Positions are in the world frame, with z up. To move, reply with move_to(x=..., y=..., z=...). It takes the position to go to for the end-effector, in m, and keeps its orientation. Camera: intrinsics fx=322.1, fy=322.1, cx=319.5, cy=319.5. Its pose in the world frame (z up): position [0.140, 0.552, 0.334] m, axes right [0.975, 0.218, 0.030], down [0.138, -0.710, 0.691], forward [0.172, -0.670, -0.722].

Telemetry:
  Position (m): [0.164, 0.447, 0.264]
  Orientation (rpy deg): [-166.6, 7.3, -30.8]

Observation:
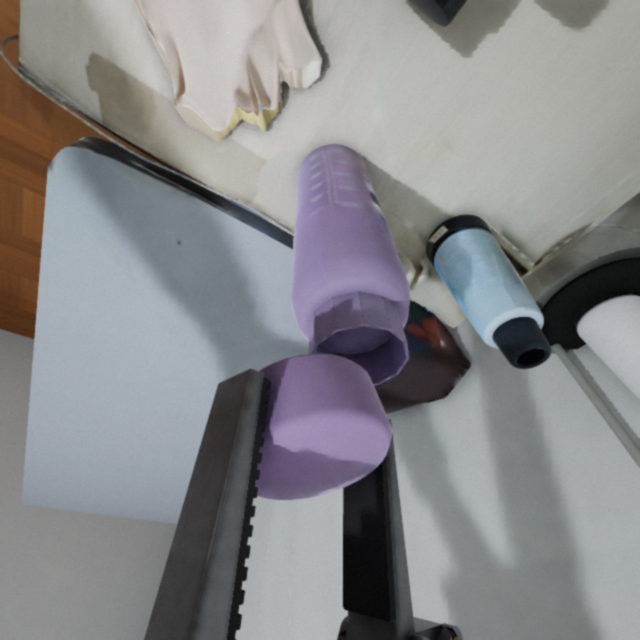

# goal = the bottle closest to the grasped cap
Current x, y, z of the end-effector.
[0.164, 0.447, 0.264]

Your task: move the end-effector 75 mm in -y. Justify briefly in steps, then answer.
Now at [0.164, 0.447, 0.264]
Move by [0.000, -0.075, 0.000]
x: 0.164 + 0.000 = 0.164
y: 0.447 - 0.075 = 0.372
z: 0.264 + 0.000 = 0.264
Final answer: move_to(x=0.164, y=0.372, z=0.264)

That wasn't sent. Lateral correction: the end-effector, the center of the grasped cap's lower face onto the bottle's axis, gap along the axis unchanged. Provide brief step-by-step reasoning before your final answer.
Now at [0.164, 0.447, 0.264]
Move by [0.029, -0.007, 0.000]
x: 0.164 + 0.029 = 0.193
y: 0.447 - 0.007 = 0.440
z: 0.264 + 0.000 = 0.264
Final answer: move_to(x=0.193, y=0.440, z=0.264)
